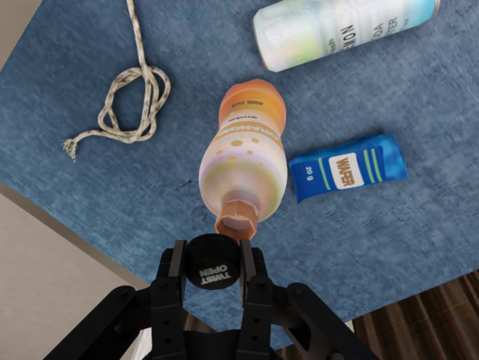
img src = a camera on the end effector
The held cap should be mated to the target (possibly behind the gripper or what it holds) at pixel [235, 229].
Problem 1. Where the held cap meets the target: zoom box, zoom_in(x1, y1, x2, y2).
zoom_in(140, 180, 260, 300)
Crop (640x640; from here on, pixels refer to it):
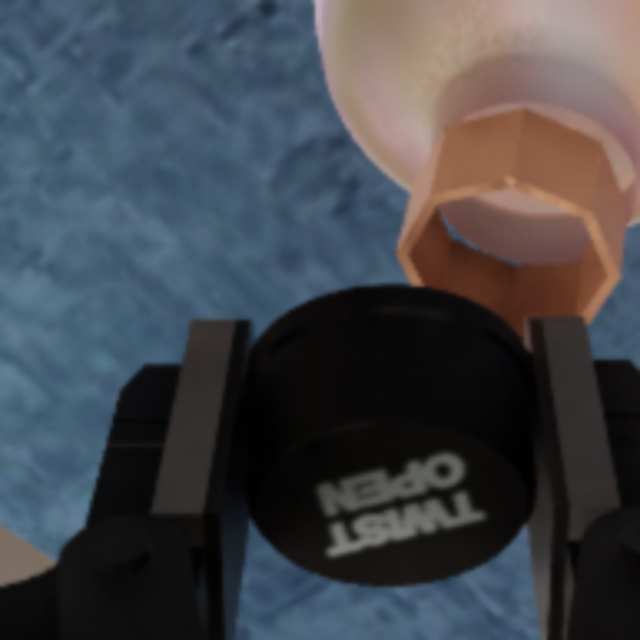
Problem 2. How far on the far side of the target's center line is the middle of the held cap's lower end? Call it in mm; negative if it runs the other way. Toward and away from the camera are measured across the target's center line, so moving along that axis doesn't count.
+3.5
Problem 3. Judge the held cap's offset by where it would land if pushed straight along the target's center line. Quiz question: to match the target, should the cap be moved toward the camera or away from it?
Toward it
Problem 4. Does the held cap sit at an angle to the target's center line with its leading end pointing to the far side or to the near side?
near side
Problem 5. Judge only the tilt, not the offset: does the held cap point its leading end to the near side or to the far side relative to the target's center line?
near side
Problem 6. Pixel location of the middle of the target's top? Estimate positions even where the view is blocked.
[507, 266]
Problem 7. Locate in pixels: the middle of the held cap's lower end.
[388, 381]
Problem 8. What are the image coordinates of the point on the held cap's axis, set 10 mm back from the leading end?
[388, 454]
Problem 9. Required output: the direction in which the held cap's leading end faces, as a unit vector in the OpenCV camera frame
[-0.06, -0.63, 0.77]
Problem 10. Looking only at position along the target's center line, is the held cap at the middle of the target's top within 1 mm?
no
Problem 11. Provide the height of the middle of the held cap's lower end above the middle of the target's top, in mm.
19.1
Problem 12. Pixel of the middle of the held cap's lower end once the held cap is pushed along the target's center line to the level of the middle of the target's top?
[415, 268]
